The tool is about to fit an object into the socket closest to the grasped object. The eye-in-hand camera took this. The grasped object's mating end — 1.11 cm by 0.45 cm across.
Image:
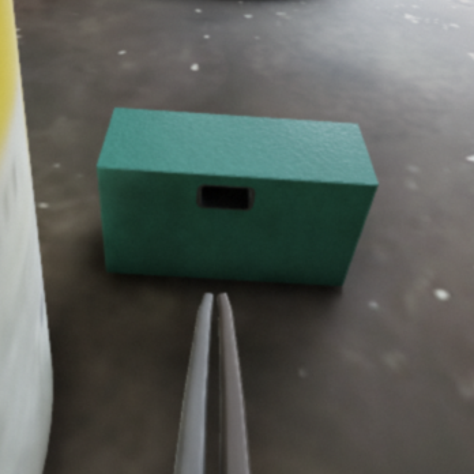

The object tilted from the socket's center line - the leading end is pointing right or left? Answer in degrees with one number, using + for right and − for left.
-1
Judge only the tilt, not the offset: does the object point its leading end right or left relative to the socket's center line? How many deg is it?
left, 1°
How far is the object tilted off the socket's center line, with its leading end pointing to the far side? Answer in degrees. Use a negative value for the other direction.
-1
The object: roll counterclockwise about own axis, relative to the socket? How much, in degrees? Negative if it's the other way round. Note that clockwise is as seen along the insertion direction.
3
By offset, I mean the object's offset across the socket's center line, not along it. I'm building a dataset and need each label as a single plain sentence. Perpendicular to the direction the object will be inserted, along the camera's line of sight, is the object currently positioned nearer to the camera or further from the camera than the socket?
It is positioned nearer to the camera.
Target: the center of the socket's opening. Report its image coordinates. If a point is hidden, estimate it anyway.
[225, 197]
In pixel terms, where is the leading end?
[215, 295]
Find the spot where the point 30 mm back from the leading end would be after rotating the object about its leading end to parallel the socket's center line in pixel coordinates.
[212, 429]
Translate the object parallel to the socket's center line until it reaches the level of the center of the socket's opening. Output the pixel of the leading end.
[217, 194]
